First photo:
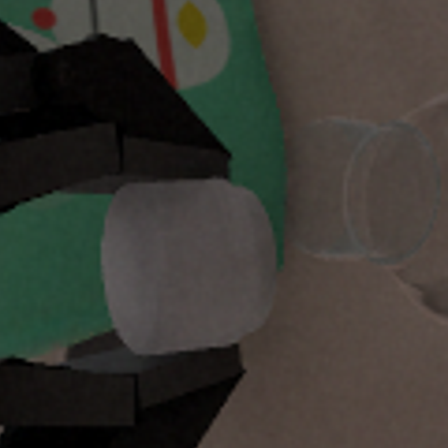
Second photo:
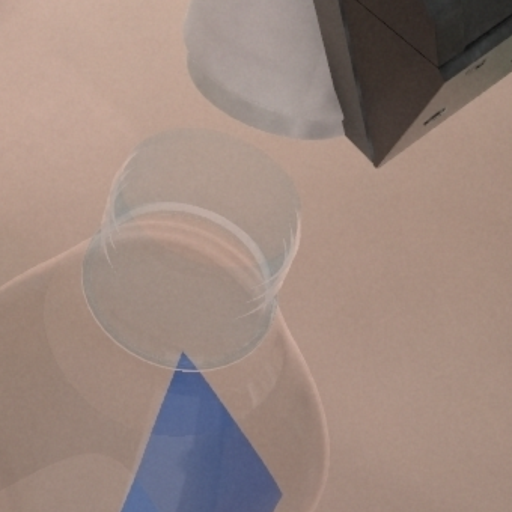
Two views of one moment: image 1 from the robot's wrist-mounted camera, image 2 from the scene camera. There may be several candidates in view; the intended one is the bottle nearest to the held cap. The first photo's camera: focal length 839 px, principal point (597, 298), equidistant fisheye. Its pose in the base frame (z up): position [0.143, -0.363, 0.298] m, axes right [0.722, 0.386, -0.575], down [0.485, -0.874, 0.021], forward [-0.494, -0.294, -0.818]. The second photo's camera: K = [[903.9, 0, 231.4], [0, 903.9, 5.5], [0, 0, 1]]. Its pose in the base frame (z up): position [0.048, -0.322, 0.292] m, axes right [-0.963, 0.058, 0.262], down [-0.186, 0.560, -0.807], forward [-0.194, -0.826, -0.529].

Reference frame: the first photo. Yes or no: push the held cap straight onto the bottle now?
No. Swing the held cap's back end 4.7° up in the image, pivoting on its leading end. Move the held cap 1.45 cm up in the image and 1.71 cm toward the camera. Then guide it straight on.
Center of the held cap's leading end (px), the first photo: (240, 259)
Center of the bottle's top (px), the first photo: (323, 187)
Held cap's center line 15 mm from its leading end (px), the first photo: (172, 265)
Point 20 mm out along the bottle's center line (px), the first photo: (232, 179)
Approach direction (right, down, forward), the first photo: [0.57, -0.02, 0.82]
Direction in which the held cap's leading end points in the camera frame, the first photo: [0.60, -0.10, 0.79]
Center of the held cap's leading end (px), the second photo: (278, 80)
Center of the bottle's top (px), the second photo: (209, 202)
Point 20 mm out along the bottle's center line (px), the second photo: (249, 91)
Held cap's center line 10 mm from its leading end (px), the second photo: (296, 25)
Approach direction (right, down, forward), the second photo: [-0.26, 0.81, 0.53]
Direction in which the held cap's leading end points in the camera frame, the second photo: [-0.25, 0.85, 0.46]
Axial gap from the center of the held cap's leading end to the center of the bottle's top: 0.73 cm
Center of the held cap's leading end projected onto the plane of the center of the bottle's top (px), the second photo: (264, 116)
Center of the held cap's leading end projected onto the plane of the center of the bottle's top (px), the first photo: (270, 259)
